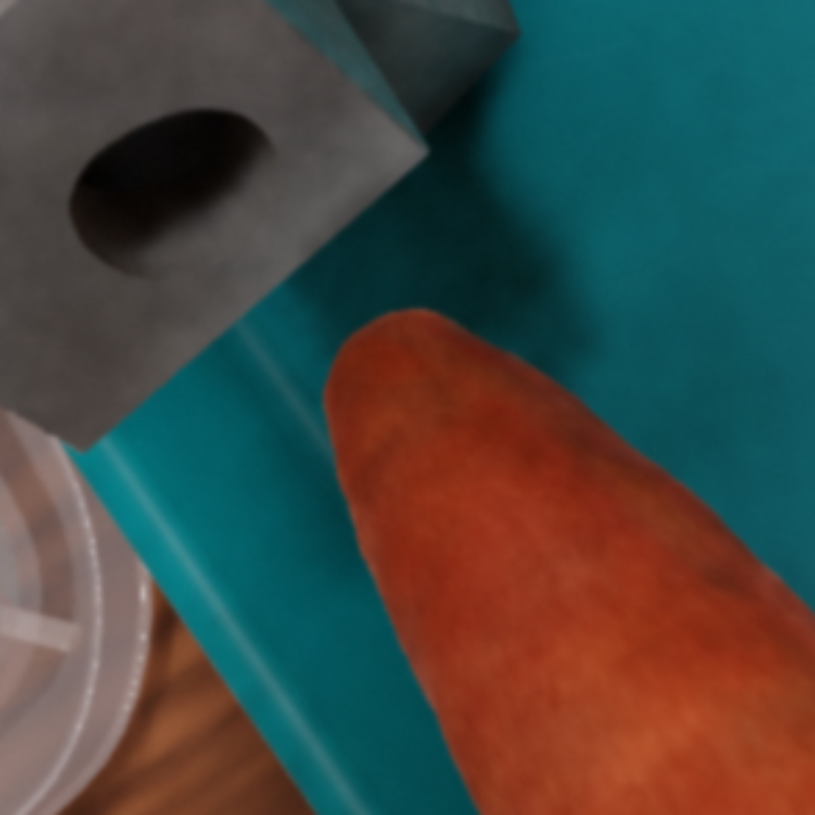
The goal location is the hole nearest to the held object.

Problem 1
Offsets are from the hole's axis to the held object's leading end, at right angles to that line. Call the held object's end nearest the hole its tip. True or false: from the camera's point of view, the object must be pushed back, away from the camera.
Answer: False
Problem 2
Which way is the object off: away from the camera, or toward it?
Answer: away
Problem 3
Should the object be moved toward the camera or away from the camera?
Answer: toward the camera
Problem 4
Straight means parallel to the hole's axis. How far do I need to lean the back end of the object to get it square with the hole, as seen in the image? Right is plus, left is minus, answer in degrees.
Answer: -2°
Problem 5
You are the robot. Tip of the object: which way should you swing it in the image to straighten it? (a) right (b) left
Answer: a
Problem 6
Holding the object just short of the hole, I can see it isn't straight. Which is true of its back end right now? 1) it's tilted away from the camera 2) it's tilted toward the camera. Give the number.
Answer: 2
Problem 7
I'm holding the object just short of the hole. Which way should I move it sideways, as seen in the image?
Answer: Left.
